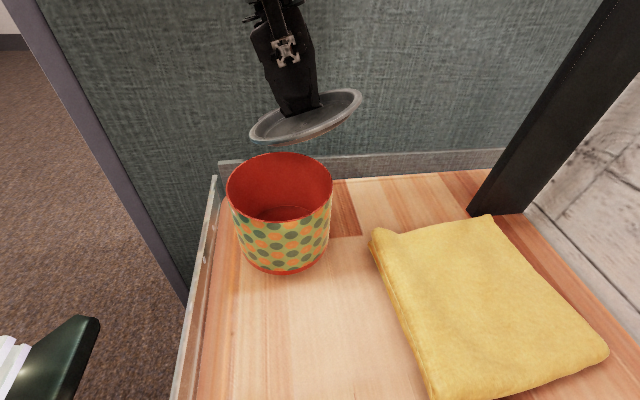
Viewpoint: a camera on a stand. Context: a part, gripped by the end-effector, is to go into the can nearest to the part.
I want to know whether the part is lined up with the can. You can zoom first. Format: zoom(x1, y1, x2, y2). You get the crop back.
zoom(160, 40, 390, 270)
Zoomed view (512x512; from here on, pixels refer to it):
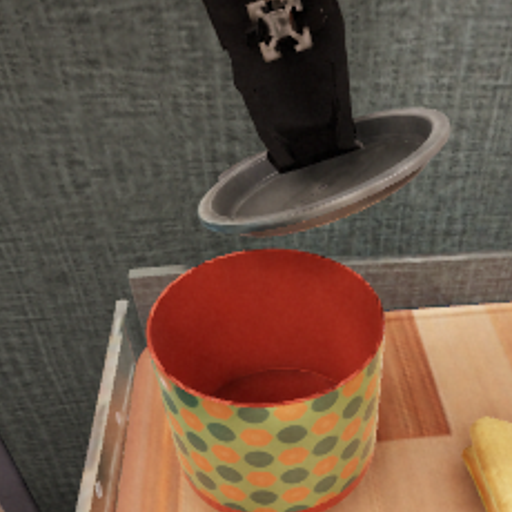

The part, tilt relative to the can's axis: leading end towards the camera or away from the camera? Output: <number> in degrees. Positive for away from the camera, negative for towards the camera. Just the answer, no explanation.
-13

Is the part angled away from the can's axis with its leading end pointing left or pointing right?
Right

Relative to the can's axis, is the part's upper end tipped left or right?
Left

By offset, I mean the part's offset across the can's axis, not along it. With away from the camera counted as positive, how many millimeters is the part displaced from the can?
16.0 mm

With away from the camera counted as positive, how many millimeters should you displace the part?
-16.0 mm

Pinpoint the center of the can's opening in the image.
[267, 316]

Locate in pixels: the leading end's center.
[328, 186]

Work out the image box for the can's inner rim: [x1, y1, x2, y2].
[149, 250, 381, 403]

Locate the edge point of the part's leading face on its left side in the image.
[227, 222]

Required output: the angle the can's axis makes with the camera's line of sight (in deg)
49 deg

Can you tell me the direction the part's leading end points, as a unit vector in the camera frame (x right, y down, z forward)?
[0.32, 0.78, 0.53]

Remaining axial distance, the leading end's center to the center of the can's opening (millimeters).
29.7 mm

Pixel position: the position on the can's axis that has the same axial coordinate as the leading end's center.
[259, 222]

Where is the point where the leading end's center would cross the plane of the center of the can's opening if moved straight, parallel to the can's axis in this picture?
[328, 278]
